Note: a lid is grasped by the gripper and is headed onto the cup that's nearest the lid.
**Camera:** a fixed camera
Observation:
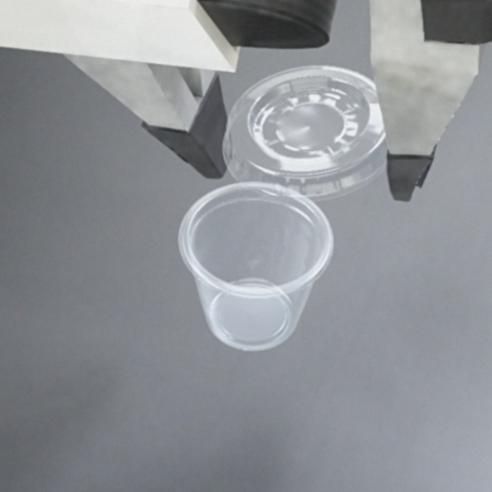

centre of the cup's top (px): [256, 236]
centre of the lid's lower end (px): [311, 139]
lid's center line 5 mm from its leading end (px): [309, 125]
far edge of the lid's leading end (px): [315, 80]
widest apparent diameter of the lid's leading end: 179 px
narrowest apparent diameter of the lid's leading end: 120 px
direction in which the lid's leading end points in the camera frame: [0.12, 0.69, 0.71]
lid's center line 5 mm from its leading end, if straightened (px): [312, 125]
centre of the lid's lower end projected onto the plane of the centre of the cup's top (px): [303, 237]
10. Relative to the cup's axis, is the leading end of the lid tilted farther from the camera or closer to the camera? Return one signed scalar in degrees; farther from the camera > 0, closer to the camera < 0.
-2
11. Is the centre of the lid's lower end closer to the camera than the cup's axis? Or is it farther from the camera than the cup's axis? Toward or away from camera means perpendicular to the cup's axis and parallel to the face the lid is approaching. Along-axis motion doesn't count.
farther
